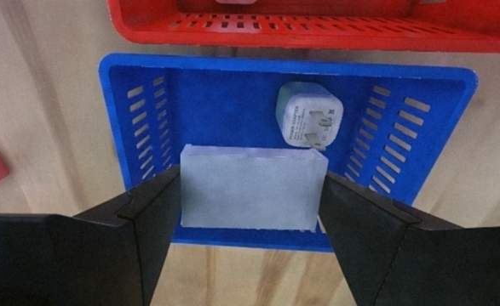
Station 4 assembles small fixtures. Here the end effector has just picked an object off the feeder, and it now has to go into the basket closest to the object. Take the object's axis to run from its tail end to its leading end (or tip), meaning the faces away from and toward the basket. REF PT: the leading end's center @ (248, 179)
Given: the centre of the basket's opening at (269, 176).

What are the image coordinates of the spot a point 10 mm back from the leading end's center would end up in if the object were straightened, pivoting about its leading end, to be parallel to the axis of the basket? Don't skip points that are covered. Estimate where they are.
(249, 193)

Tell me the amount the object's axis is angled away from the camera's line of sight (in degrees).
26

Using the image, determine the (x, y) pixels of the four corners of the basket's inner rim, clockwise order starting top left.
(105, 64), (472, 79), (379, 251), (142, 237)

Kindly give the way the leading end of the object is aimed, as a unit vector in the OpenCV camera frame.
[-0.02, -0.32, 0.95]

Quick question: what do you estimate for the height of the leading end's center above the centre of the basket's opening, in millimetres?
7.3

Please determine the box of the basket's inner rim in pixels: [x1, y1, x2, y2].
[105, 64, 472, 251]

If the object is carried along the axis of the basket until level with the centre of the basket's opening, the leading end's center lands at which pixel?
(247, 171)

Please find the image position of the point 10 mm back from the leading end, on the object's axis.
(250, 189)

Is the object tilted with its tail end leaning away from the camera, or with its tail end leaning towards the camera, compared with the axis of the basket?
towards

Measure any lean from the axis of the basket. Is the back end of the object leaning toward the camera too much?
Yes

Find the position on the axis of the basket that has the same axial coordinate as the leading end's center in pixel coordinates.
(271, 185)

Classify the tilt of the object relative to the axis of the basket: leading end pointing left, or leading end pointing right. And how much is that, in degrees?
6 deg left

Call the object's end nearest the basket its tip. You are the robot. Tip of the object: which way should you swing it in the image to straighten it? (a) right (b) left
a

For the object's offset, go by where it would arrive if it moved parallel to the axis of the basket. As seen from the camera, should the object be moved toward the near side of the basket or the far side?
far

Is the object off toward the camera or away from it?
toward

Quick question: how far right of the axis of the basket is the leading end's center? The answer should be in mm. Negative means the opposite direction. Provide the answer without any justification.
-10.4
